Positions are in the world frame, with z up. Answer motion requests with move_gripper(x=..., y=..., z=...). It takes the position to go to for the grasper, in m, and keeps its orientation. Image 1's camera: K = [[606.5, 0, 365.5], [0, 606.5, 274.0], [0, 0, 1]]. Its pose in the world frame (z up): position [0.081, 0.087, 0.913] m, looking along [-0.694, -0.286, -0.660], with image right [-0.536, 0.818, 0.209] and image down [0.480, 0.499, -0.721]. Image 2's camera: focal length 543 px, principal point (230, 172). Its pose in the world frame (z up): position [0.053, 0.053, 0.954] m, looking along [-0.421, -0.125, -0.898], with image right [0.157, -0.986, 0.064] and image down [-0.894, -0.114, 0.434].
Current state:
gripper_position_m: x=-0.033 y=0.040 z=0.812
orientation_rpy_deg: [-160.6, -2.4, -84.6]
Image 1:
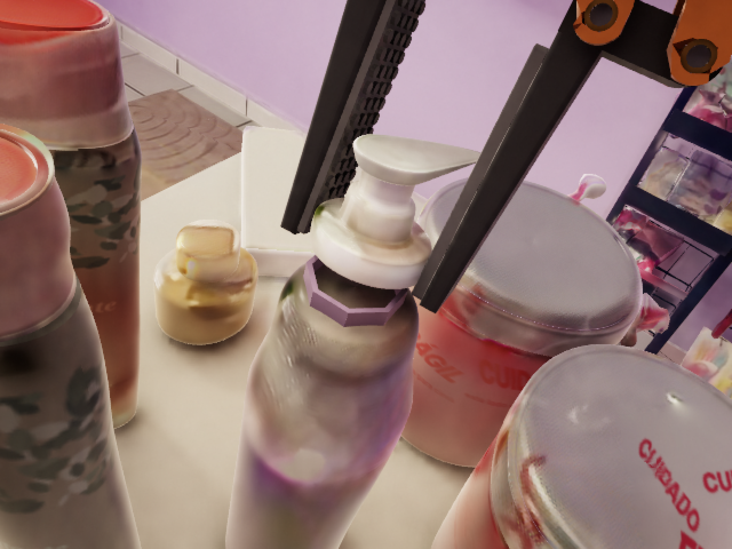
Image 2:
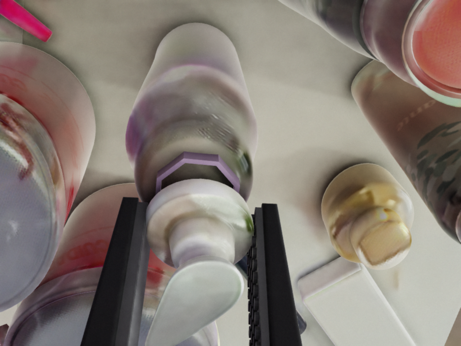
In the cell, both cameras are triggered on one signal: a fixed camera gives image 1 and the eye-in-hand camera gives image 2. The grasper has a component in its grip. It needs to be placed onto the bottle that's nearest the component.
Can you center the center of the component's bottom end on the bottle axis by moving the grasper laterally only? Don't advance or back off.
move_gripper(x=-0.028, y=0.041, z=0.812)
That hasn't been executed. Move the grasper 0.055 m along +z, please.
move_gripper(x=-0.033, y=0.040, z=0.867)
